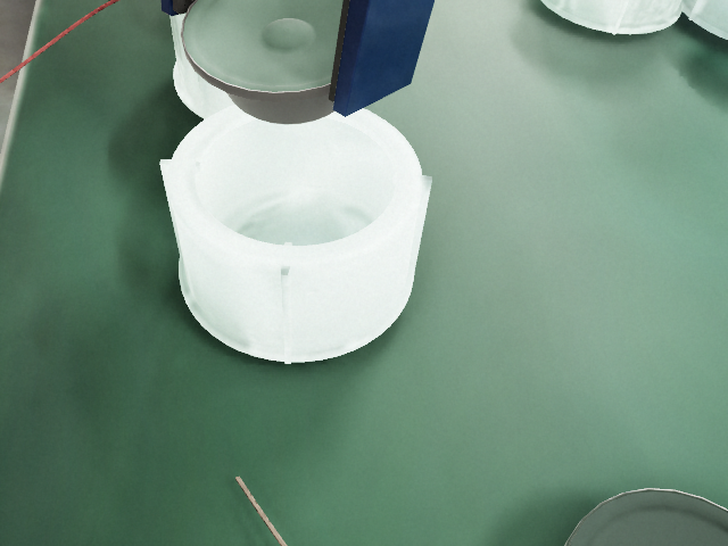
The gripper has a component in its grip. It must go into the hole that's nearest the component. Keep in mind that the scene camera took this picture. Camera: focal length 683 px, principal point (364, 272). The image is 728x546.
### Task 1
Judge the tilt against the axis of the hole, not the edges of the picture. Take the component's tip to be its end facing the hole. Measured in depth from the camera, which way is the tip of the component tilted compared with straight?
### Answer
Away from the camera
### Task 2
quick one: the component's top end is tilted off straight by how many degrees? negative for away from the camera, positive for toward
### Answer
+5°
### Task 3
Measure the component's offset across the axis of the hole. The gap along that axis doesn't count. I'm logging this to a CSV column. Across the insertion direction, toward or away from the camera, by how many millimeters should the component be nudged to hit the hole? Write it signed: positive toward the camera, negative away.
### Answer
28.9
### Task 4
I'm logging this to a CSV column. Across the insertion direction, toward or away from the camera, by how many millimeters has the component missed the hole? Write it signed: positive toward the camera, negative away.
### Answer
-28.9
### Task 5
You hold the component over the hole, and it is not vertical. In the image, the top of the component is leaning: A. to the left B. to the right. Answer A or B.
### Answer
A
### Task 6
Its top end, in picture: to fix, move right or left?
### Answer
right
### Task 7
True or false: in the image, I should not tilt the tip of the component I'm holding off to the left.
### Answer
False
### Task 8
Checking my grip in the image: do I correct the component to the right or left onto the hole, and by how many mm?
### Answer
Right, 0.7 mm
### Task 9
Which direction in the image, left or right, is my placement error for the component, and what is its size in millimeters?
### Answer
Left, 0.7 mm
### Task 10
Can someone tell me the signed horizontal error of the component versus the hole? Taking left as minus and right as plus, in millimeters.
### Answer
-0.7 mm
